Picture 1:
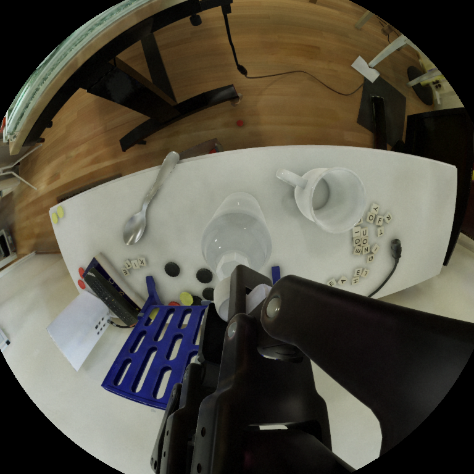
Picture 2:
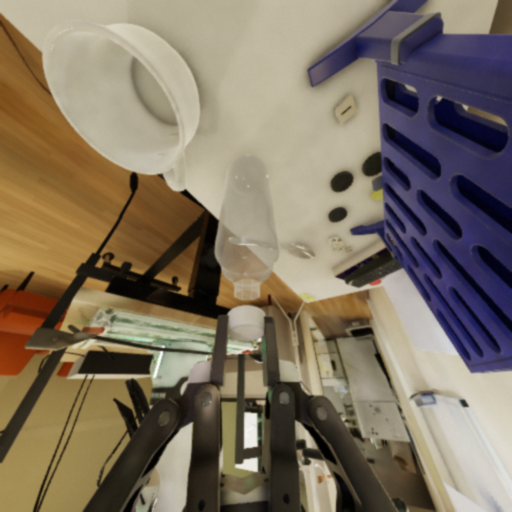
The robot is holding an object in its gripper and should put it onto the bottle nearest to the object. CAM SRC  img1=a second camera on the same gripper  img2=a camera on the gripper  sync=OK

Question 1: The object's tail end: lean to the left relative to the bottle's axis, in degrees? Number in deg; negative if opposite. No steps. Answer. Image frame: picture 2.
0
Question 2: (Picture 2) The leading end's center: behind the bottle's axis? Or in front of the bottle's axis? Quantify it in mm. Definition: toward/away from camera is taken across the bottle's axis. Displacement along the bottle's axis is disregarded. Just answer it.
In front, 4.4 mm
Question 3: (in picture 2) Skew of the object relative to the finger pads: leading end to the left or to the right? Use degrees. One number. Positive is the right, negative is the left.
0
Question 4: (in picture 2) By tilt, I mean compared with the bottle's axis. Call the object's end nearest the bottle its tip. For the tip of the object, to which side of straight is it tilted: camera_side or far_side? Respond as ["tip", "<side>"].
["tip", "far_side"]
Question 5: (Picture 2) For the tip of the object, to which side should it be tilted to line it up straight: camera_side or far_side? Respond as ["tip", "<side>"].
["tip", "camera_side"]
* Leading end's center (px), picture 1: [237, 293]
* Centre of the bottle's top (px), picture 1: [233, 273]
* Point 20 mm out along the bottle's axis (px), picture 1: [230, 291]
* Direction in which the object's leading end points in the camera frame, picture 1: [-0.15, -0.44, 0.89]
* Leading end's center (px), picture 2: [246, 316]
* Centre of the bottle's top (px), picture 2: [246, 295]
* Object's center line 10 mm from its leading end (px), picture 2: [246, 329]
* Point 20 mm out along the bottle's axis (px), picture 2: [246, 319]
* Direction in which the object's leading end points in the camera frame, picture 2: [-0.03, -0.64, 0.76]
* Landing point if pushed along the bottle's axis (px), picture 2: [246, 292]
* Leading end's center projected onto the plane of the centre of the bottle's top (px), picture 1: [238, 276]
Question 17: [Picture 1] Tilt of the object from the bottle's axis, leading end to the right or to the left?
Left
